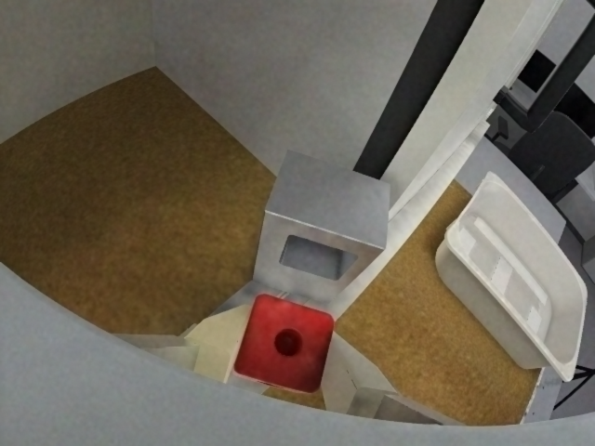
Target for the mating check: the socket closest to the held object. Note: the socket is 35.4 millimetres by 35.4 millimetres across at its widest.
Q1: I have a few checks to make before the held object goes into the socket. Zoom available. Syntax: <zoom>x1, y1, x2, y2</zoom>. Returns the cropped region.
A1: <zoom>220, 190, 460, 430</zoom>
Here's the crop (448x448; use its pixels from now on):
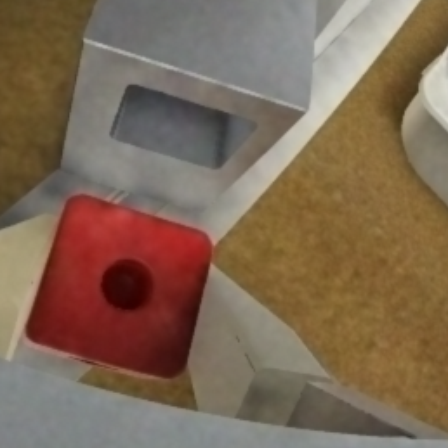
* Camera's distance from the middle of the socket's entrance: 15.4 cm
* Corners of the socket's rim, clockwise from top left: [128, 81], [261, 123], [218, 170], [107, 137]
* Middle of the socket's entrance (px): [178, 131]
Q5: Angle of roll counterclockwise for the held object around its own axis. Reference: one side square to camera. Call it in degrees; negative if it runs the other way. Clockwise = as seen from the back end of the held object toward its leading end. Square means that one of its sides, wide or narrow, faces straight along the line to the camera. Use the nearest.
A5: -8
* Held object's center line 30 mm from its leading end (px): [98, 344]
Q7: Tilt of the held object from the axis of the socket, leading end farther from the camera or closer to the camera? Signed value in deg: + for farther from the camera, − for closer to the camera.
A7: 1
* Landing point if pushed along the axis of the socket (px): [158, 119]
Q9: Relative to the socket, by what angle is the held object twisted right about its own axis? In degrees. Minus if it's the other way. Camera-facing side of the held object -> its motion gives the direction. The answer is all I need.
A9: 2
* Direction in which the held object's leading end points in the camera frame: [0.24, -0.80, 0.55]
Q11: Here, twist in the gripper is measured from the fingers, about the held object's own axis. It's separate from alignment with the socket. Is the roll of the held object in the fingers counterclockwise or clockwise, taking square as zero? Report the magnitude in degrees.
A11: Clockwise, 3°
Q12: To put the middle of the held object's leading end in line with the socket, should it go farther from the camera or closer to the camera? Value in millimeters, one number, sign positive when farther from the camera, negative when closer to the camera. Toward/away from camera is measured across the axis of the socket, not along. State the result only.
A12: 3.9
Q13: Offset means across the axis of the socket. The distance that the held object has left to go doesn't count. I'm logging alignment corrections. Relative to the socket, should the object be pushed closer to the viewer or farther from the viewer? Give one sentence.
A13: It should be pushed farther from the viewer.
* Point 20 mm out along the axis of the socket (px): [162, 197]
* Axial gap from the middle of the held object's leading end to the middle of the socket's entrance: 31.5 mm
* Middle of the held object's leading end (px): [130, 228]
